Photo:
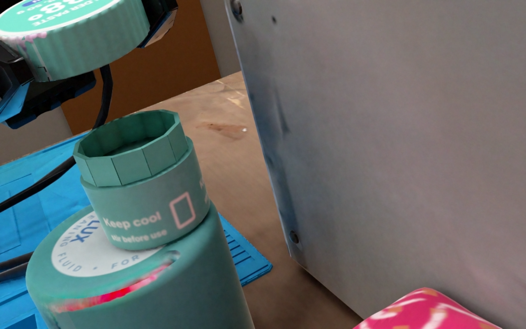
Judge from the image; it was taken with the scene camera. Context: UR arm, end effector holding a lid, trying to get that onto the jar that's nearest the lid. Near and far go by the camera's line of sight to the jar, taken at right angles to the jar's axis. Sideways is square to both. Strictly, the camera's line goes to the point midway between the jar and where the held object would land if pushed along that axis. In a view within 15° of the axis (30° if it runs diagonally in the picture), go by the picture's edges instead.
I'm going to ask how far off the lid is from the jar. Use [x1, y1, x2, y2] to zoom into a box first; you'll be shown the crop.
[0, 0, 250, 250]
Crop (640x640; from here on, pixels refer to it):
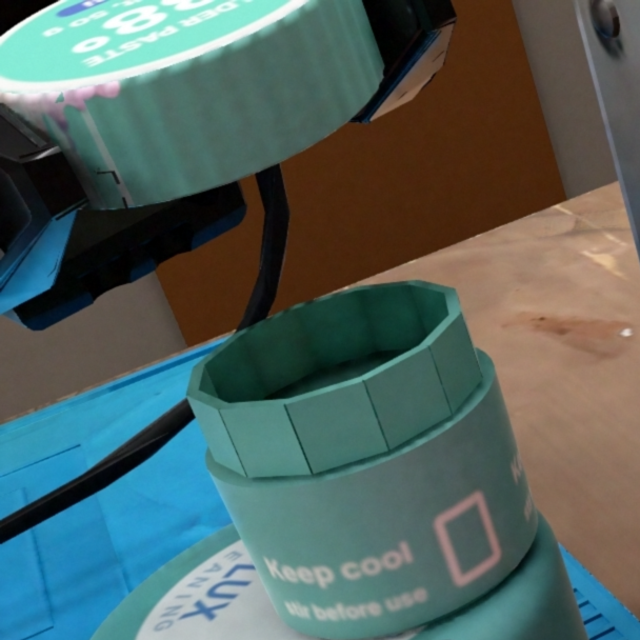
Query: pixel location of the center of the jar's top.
(325, 339)
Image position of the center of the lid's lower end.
(209, 120)
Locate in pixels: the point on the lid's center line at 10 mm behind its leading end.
(169, 28)
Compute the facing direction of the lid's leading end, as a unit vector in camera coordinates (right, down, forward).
[0.20, 0.79, 0.58]
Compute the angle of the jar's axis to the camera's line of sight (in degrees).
71
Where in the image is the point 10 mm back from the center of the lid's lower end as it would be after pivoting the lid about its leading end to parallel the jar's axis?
(172, 24)
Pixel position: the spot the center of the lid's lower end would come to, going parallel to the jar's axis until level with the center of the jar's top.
(299, 350)
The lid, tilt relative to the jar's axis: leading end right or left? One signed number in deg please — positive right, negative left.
2
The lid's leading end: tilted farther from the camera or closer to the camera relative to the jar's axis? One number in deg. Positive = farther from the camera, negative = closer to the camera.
9
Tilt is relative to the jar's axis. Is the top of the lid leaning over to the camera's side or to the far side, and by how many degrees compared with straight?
To the camera's side, 9 degrees.
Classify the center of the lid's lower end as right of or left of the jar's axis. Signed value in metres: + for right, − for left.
-0.0030
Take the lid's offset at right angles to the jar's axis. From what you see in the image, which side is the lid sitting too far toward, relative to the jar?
The left
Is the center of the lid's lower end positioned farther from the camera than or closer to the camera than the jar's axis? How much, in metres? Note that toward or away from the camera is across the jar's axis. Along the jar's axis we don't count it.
0.0006 m closer
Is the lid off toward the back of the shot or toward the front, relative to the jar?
Toward the front
